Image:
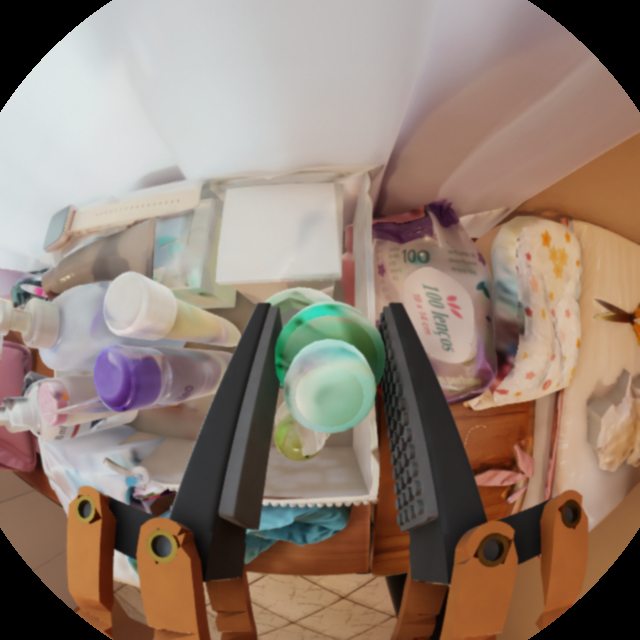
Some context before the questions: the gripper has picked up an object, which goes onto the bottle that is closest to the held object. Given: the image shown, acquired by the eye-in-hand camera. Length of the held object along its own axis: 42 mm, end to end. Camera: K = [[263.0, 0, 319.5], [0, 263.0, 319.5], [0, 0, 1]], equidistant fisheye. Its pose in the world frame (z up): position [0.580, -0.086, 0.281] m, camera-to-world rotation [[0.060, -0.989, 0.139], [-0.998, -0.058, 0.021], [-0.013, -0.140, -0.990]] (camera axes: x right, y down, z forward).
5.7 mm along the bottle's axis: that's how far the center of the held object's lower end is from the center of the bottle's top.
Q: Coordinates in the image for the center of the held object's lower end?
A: [329, 348]
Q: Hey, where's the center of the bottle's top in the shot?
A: [291, 333]
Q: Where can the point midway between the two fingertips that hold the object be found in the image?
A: [329, 330]
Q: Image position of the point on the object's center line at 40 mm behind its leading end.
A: [329, 393]
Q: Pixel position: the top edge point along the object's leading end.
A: [329, 300]
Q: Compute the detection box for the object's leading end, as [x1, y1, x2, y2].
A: [282, 300, 377, 392]
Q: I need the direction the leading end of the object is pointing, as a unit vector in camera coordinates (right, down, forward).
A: [0.04, -0.13, 0.99]
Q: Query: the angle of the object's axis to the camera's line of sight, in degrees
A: 14°
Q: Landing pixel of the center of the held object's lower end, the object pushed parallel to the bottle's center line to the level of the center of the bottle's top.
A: [329, 348]
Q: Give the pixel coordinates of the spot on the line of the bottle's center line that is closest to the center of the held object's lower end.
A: [289, 332]
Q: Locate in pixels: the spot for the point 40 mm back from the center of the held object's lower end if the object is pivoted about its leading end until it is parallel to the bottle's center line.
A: [334, 342]
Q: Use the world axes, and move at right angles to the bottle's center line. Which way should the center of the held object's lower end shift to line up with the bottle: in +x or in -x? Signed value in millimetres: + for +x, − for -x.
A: 4.9
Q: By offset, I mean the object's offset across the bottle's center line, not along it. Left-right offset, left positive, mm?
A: -14.2 mm
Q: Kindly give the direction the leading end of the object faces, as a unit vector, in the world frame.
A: [0.27, -0.01, -0.96]
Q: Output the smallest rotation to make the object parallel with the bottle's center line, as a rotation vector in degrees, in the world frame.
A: [1, 15, 0]
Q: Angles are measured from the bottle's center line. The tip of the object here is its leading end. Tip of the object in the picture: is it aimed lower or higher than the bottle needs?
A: higher
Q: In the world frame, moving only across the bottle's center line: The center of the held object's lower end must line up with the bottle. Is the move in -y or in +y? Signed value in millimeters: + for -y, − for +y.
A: -14.6
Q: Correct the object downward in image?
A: No
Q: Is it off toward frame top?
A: No
